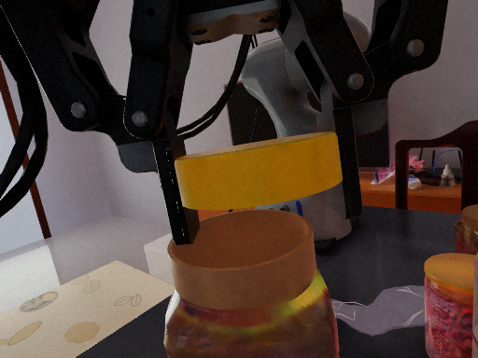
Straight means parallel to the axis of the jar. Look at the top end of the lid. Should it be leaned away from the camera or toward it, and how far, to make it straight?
Toward the camera, 3.7 degrees
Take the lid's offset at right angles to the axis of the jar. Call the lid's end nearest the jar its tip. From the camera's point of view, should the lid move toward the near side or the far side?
Toward the near side.
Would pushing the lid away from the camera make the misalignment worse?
Yes
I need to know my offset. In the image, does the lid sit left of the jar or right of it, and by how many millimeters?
Right of it, 10 mm
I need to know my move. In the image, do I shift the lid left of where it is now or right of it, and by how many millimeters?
Left of it, 10 mm
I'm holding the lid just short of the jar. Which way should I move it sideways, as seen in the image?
Left.
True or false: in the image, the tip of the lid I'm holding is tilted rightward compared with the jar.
True
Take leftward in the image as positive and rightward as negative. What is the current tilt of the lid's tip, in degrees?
-1.6°
